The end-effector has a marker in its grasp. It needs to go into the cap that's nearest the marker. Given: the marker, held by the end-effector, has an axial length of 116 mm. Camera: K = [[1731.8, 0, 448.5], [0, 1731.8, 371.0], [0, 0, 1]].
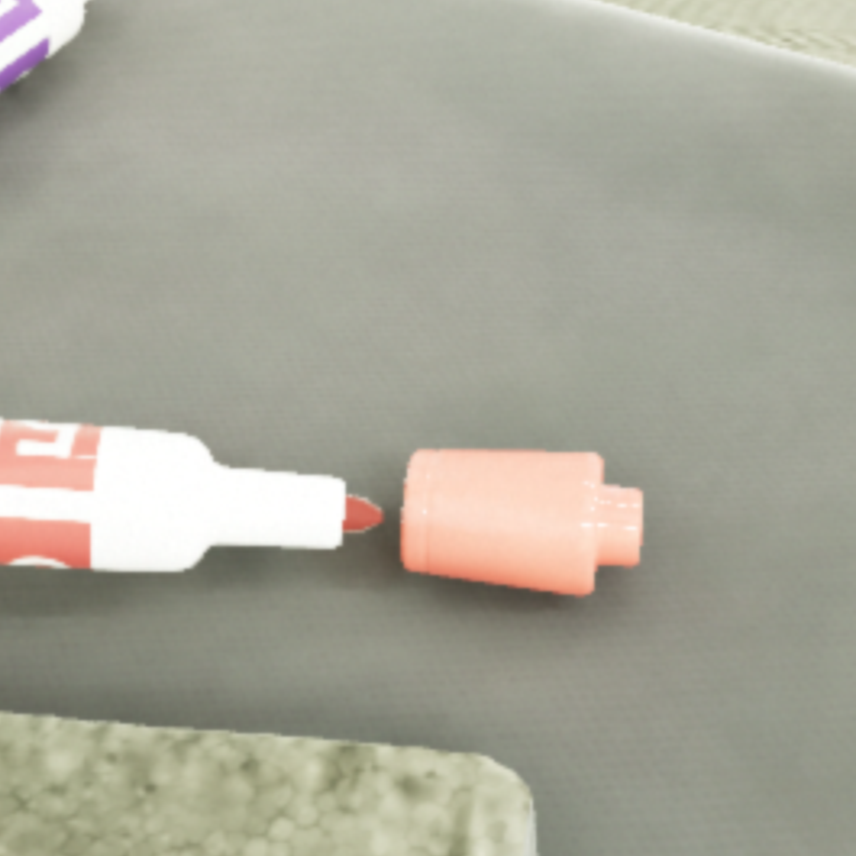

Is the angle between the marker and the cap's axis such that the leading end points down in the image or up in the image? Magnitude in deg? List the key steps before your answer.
Leading end at (381, 516)
30 mm back along its center line: (139, 500)
If it were straight, that would be at (147, 497)
The difference has a component of 3.3 px down in the image
At about 8.01 px/mm, that's 3.3 / 8.01 = 0.4 mm
Its rear end leans asin(0.4 / 30) = 1° that way, so its leading end points up in the image
Answer: 1° up
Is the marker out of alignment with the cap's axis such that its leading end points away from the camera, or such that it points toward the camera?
away
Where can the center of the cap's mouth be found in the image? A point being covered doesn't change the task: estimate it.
(409, 509)
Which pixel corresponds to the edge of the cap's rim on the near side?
(403, 509)
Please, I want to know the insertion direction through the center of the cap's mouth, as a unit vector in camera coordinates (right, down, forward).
[0.99, 0.07, -0.09]
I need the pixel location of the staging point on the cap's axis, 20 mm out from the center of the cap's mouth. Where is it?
(257, 497)
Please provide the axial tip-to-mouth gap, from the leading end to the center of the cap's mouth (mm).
2.7
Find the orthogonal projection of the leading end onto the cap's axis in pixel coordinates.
(388, 508)
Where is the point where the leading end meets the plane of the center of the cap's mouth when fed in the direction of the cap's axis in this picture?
(403, 517)
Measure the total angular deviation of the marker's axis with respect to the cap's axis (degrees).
12
